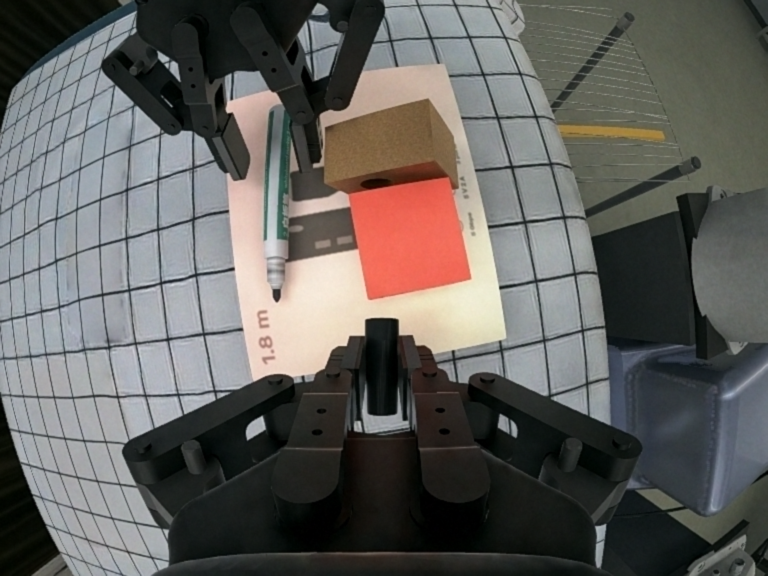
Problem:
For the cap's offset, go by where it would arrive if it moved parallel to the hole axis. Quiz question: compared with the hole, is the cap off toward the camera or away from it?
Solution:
Toward it

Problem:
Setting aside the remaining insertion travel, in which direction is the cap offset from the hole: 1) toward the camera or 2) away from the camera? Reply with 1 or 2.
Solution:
1

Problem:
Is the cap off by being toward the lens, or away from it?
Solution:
Toward the lens, 9.7 mm.

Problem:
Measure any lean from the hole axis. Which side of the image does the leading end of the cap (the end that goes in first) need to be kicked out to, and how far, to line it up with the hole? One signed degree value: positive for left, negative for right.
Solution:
2°

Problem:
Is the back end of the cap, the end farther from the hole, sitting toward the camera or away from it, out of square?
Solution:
Toward the camera

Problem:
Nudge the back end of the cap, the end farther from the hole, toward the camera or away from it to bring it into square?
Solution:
Away from it
